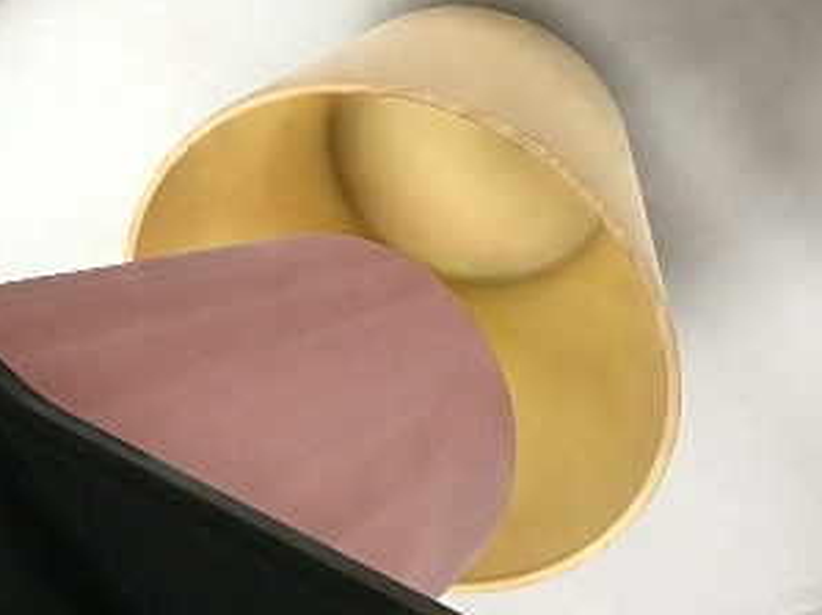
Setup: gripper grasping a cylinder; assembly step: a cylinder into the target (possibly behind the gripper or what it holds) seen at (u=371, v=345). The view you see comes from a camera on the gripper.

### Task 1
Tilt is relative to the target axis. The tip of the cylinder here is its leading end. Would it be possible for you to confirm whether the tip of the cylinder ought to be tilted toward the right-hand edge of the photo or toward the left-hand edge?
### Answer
It ought to be tilted toward the left-hand edge.
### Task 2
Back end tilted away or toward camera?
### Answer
toward
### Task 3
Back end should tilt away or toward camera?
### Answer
away
